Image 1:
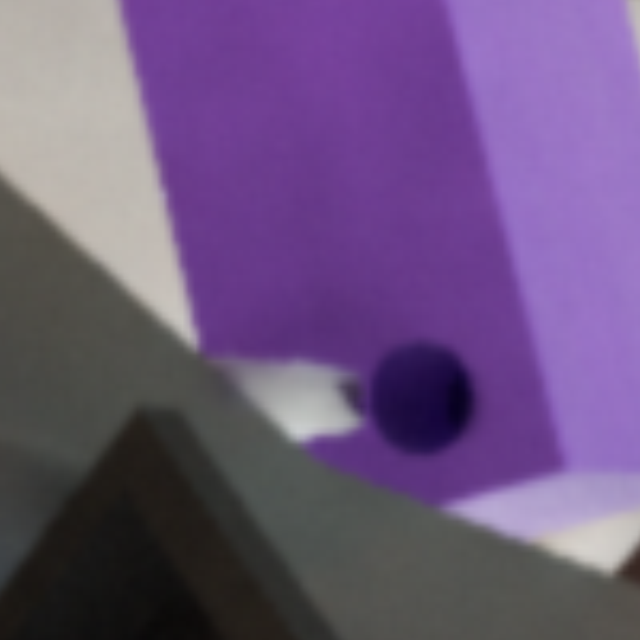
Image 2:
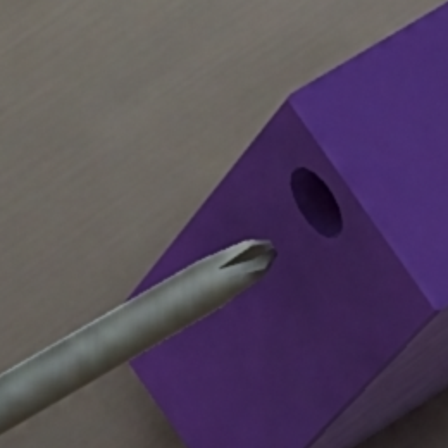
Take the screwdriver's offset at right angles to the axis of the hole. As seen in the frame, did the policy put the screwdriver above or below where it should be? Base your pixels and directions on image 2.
Below
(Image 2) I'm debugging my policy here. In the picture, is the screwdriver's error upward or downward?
Downward
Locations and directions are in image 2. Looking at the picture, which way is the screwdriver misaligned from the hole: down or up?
Down
